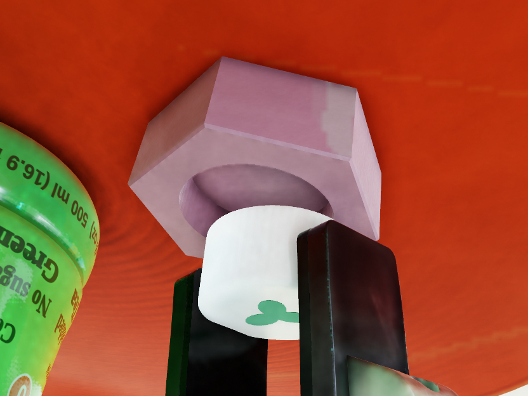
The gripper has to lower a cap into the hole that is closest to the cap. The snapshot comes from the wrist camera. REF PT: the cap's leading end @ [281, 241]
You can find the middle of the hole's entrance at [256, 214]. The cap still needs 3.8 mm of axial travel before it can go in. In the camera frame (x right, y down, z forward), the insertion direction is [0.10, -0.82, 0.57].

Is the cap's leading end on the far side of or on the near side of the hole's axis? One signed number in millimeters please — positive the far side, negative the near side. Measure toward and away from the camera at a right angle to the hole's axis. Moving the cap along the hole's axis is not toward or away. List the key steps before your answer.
Leading end at [281, 241], hole at [256, 214]
Gap along the axis ≈ 3.8 mm
Pushed straight in, it lands at [283, 226]
Its miss has a component of 7.6 px to the far side
Scale that way ≈ 2.69 px/mm
Offset = 7.6 / 2.69 = 2.8 mm
Answer: 2.8
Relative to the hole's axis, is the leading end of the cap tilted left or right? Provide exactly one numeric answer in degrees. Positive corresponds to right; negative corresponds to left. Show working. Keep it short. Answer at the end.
Leading end at [281, 241]
10 mm back along its center line: [277, 286]
If it were straight, that would be at [274, 284]
The difference has a component of 3.1 px right
At about 5.05 px/mm, that's 3.1 / 5.05 = 0.6 mm
Its rear end leans asin(0.6 / 10) = 3° that way, so its leading end points left
Answer: -3
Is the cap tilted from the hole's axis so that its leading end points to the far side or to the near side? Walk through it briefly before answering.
If it were straight, the cap would be seen about 58° from end-on
It's seen about 62° from end-on
Its rear end leans 62 - 58 = 4° to the far side, so its leading end points to the near side
Answer: near side
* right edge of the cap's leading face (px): [353, 249]
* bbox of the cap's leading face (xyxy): [207, 202, 354, 273]
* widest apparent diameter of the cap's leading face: 148 px
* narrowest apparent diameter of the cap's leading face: 70 px
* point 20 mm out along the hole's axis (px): [241, 301]
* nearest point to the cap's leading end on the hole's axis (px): [253, 229]
